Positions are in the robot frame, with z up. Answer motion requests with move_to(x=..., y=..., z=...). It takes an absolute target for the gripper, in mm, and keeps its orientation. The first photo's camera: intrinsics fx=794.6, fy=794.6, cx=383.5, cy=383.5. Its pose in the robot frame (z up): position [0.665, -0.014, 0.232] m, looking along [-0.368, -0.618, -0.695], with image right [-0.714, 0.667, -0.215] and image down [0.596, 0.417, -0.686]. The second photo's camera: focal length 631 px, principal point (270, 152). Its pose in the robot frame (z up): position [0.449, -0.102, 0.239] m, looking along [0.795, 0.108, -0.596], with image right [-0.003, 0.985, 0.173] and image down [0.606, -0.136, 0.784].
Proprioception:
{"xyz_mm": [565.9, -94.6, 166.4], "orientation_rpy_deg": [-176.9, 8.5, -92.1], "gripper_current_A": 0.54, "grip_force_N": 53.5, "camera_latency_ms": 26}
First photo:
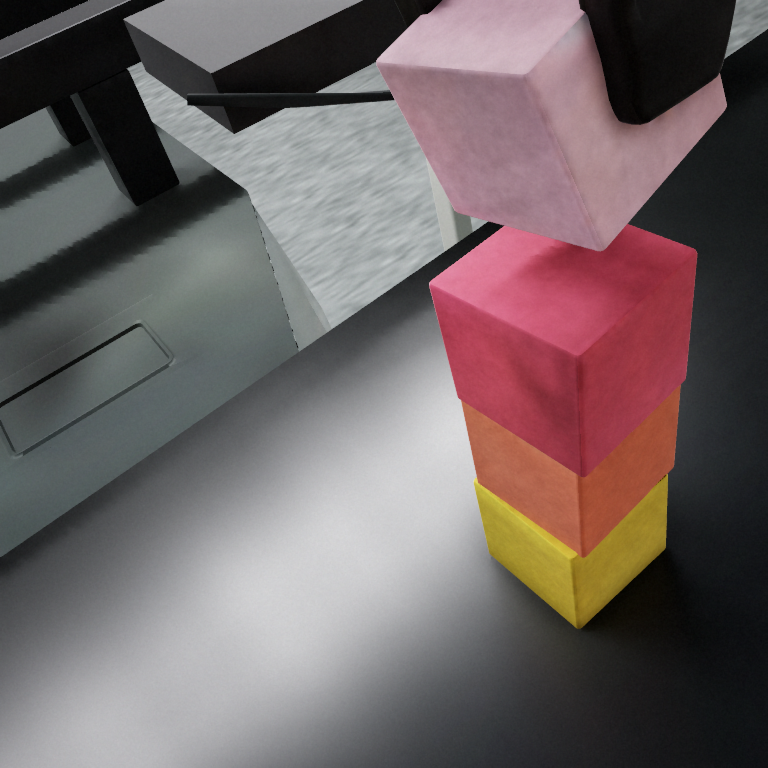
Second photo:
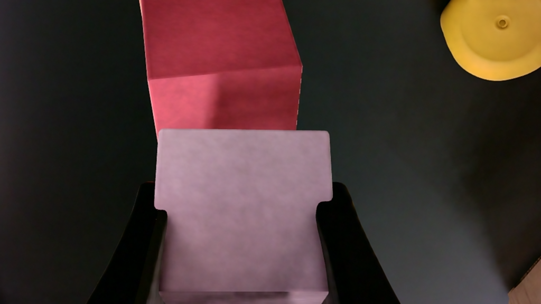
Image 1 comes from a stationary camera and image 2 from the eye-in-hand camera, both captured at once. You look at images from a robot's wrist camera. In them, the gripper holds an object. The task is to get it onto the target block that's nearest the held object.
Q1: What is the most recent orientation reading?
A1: [-176.9, 8.5, -92.1]
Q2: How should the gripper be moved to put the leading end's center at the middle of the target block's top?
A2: move_to(x=572.9, y=-95.8, z=148.1)
